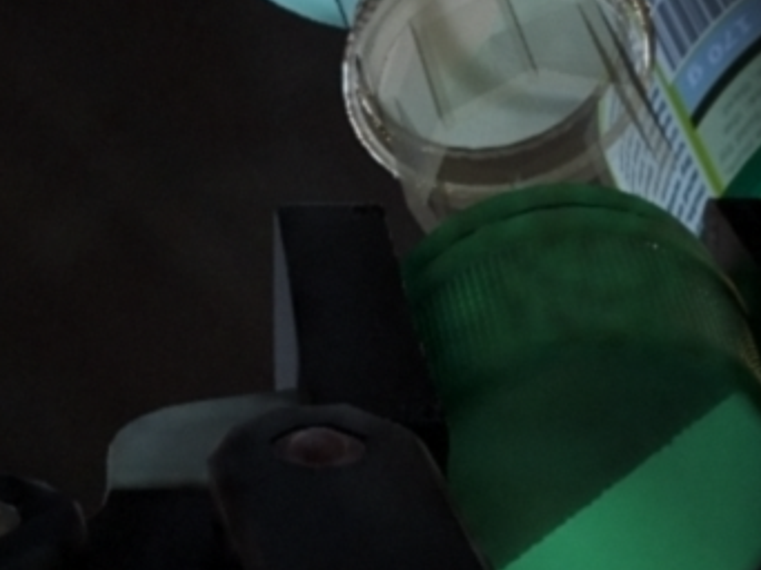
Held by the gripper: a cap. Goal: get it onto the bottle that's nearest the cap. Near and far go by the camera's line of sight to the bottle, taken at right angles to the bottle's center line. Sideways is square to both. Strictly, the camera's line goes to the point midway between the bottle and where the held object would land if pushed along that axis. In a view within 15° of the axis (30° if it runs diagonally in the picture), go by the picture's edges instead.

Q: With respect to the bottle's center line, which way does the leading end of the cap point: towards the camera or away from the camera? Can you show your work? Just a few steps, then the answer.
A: If it were straight, the cap would be seen about 39° from end-on
It's seen about 33° from end-on
Its tail end leans 39 - 33 = 6° towards the camera, so its leading end points away from the camera
Answer: away
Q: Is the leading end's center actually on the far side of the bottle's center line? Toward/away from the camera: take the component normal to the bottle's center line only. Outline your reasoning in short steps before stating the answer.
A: Leading end at (550,338), bottle at (542,183)
Gap along the axis ≈ 20.6 mm
Pushed straight on, it lands at (495,176)
Its miss has a component of 22.4 px towards the camera
Scale that way ≈ 10.67 px/mm
Offset = 22.4 / 10.67 = 2.1 mm
Answer: no
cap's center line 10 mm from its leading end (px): (575,419)
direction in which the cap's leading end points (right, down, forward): [-0.03, -0.45, 0.89]
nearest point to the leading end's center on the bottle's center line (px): (602,346)
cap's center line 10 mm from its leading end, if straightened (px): (582,430)
